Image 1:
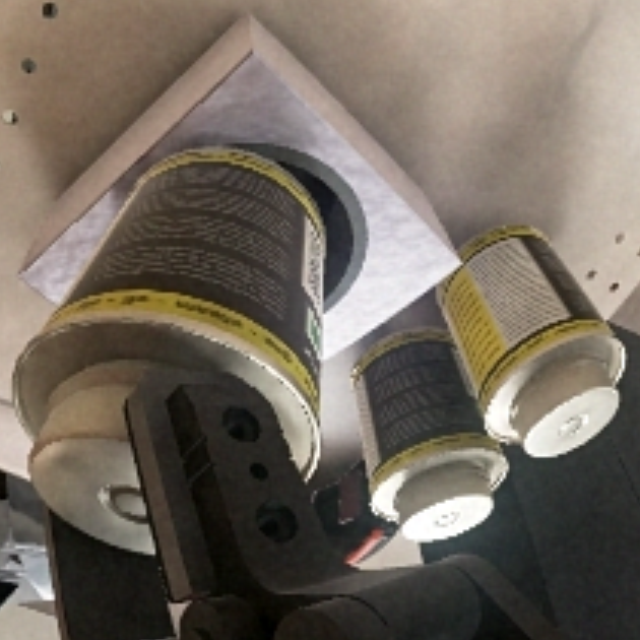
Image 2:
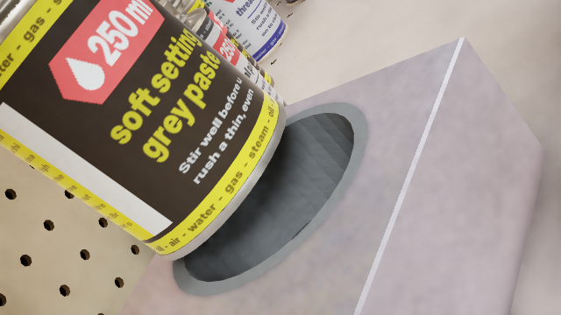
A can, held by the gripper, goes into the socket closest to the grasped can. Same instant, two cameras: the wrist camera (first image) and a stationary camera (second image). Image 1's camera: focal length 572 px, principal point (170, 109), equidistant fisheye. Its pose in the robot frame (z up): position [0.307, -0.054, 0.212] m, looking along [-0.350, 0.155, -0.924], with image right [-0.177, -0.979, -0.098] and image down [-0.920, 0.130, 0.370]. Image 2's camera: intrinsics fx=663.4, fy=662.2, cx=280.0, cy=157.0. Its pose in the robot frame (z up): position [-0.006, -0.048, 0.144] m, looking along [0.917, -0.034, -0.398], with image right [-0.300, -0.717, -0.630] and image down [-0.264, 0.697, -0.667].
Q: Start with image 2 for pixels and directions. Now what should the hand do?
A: Swing the can's tail end 7° up in the image and 5° closer to the camera, pivoting on its leading end. Shift the can 7.2 mm up in the image and 12.0 mm closer to the camera. Then push it straight in.
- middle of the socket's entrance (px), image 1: (248, 252)
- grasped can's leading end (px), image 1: (221, 242)
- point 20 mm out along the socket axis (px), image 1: (249, 289)
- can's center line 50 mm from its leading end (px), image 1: (188, 346)
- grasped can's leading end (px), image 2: (220, 178)
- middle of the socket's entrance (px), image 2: (264, 191)
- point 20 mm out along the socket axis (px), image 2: (224, 150)
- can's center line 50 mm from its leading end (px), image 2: (99, 85)
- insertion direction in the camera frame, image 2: [0.63, 0.67, 0.40]
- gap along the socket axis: 9.4 mm
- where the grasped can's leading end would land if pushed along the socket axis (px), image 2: (239, 196)
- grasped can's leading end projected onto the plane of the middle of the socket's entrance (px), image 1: (221, 226)
